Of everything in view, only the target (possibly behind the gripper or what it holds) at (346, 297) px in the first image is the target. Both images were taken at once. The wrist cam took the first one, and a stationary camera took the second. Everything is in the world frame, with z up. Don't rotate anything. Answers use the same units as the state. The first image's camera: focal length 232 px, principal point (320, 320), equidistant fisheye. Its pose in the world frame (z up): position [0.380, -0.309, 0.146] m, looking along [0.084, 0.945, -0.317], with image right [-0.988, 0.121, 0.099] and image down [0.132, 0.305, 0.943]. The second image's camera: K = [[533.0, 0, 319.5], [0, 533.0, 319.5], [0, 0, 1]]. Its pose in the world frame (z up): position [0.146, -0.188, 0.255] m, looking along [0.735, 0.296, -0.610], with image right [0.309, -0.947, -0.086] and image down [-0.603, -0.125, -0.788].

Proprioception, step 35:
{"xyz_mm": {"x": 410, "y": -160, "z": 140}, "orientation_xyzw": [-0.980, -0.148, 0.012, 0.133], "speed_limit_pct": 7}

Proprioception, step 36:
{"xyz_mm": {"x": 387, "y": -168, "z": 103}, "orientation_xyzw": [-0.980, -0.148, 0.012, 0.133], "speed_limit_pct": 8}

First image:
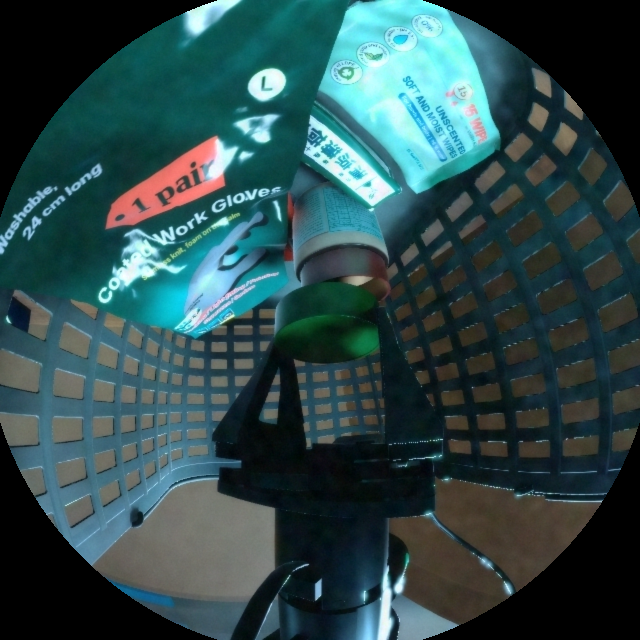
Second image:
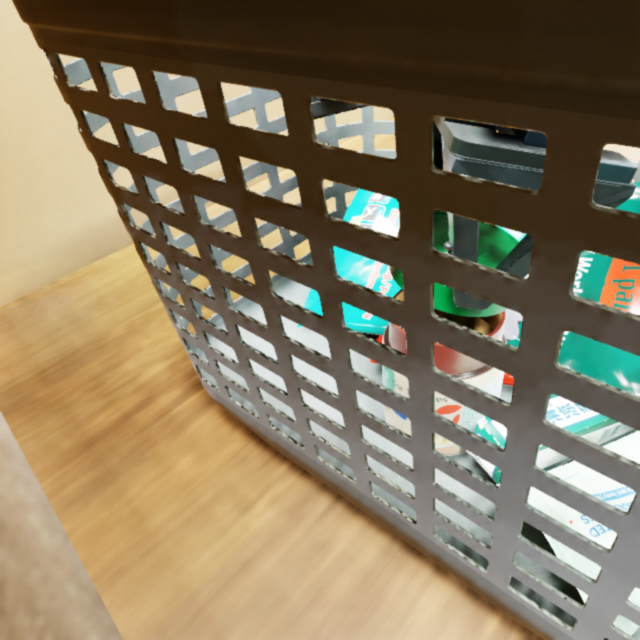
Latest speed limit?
8%
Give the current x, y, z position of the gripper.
{"x": 387, "y": -168, "z": 103}
